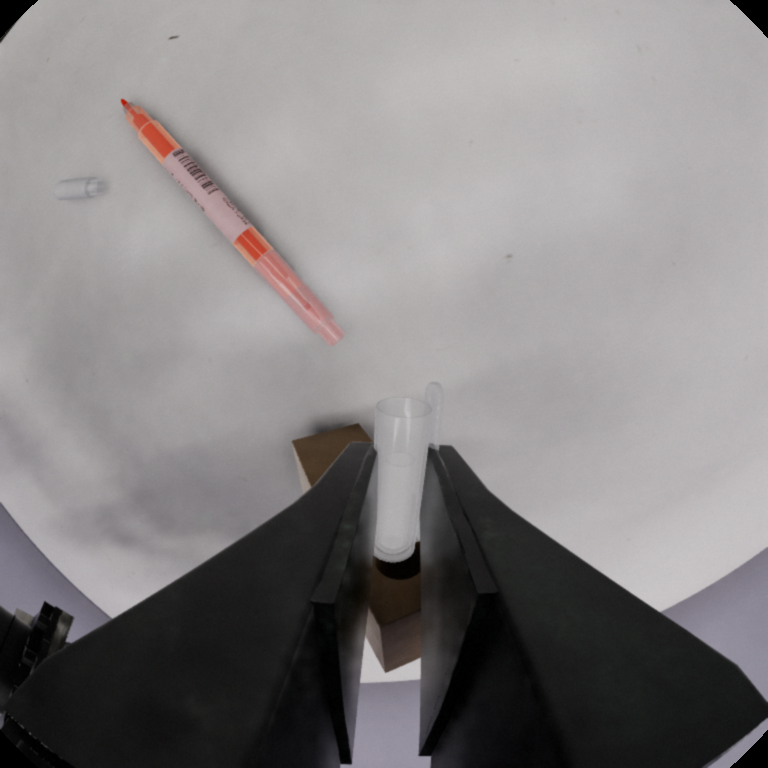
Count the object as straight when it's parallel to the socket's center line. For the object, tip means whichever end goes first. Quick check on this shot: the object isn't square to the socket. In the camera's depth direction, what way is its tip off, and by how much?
Toward the camera, 8°
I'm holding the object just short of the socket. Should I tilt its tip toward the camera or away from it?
Away from the camera.
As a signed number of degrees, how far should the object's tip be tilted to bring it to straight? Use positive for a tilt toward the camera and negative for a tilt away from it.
-8°
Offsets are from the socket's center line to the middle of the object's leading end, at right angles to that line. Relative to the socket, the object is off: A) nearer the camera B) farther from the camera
A
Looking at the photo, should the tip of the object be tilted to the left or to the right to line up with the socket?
To the right.
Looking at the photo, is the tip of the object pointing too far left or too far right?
It's pointing too far left.
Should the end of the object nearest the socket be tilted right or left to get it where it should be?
right
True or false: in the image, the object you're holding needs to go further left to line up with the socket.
False
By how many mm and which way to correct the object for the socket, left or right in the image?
2.2 mm right
